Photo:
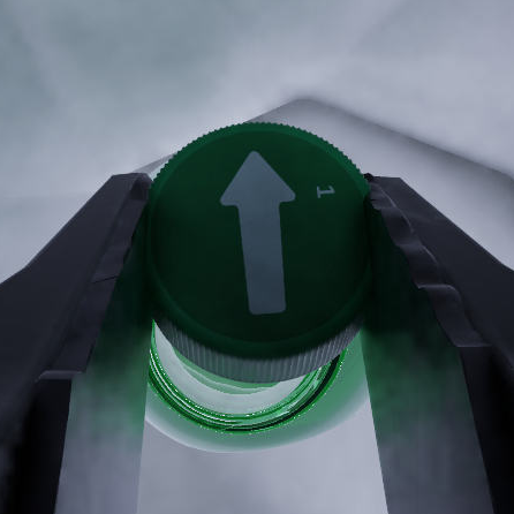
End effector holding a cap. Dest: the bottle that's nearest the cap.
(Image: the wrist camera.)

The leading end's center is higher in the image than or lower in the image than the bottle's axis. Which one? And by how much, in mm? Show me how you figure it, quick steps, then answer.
Leading end at [259, 264], bottle at [235, 330]
Gap along the axis ≈ 8.2 mm
Pushed straight on, it lands at [260, 261]
Its miss has a component of 68.5 px up in the image
Scale that way ≈ 7.62 px/mm
Offset = 68.5 / 7.62 = 9.0 mm
Answer: 9.0 mm higher
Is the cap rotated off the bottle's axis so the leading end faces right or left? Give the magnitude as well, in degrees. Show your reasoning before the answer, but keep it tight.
Leading end at [259, 264]
10 mm back along its center line: [260, 238]
If it were straight, that would be at [257, 268]
The difference has a component of 2.6 px right
At about 8.43 px/mm, that's 2.6 / 8.43 = 0.3 mm
Its back end leans asin(0.3 / 10) = 2° that way, so its leading end points left
Answer: 2 degrees left
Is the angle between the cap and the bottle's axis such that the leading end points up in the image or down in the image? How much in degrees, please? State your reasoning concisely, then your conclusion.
Leading end at [259, 264]
10 mm back along its center line: [260, 238]
If it were straight, that would be at [257, 268]
The difference has a component of 29.4 px up in the image
At about 8.54 px/mm, that's 29.4 / 8.54 = 3.4 mm
Its back end leans asin(3.4 / 10) = 20° that way, so its leading end points down in the image
Answer: 20 degrees down
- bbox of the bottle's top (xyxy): [143, 236, 328, 426]
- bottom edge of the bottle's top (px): [235, 427]
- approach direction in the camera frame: [0.04, 0.13, 0.99]
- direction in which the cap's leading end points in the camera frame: [0.00, 0.47, 0.88]
